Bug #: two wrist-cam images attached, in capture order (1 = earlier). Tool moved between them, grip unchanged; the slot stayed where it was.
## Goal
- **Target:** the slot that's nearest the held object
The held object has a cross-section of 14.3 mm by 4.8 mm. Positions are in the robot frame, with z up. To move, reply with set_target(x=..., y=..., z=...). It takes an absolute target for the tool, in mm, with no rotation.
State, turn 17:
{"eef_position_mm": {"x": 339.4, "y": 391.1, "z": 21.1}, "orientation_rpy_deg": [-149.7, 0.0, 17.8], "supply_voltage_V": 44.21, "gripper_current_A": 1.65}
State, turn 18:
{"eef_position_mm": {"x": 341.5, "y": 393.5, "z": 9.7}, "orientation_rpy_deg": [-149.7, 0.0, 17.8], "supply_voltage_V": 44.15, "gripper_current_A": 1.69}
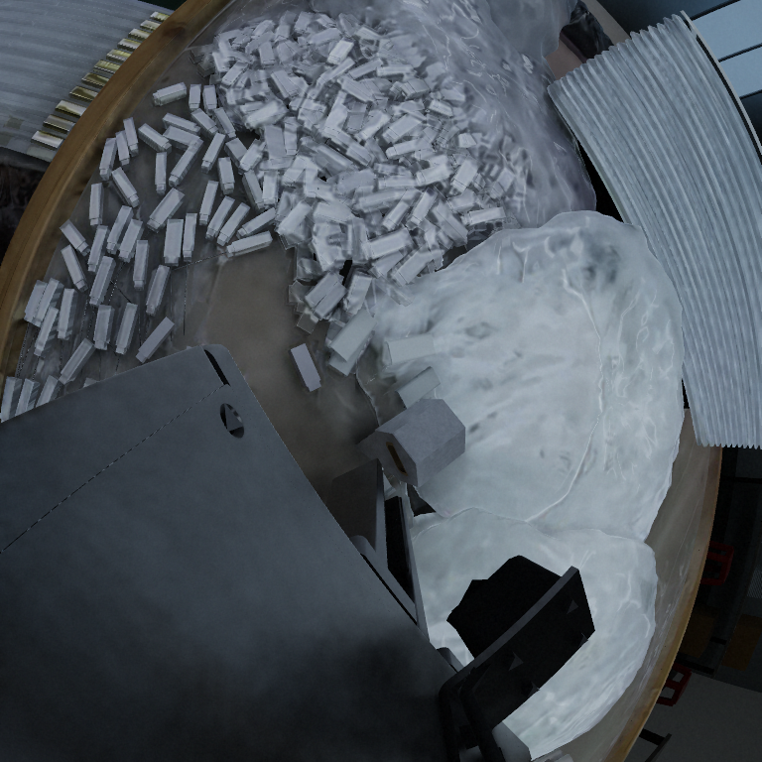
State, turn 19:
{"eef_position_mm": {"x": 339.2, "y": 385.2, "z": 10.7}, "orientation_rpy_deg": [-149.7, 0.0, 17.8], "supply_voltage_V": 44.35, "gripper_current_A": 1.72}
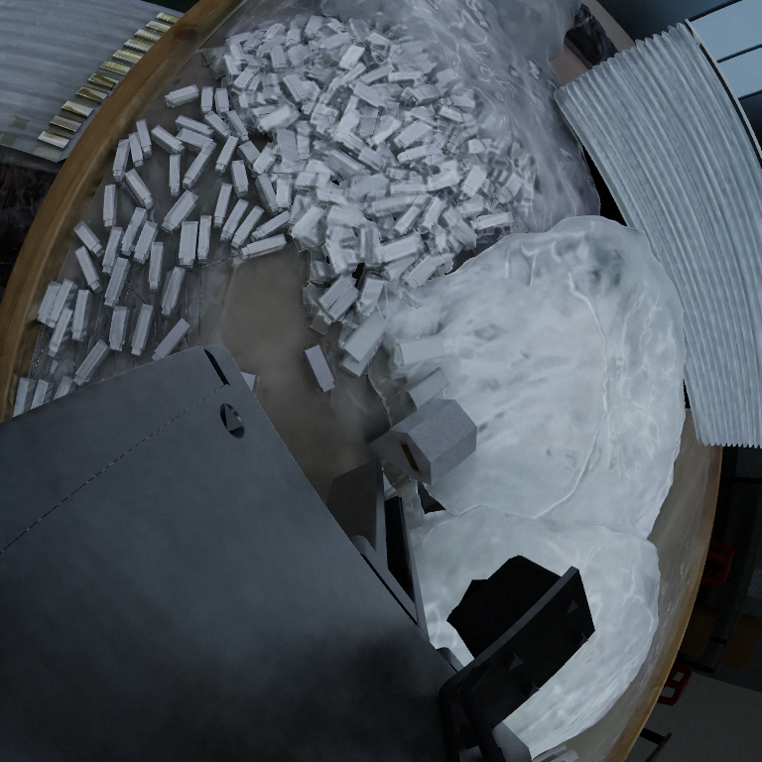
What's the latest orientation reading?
[-149.7, 0.0, 17.8]
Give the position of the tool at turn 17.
{"x": 339.4, "y": 391.1, "z": 21.1}
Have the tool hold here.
set_target(x=339.2, y=385.2, z=10.7)
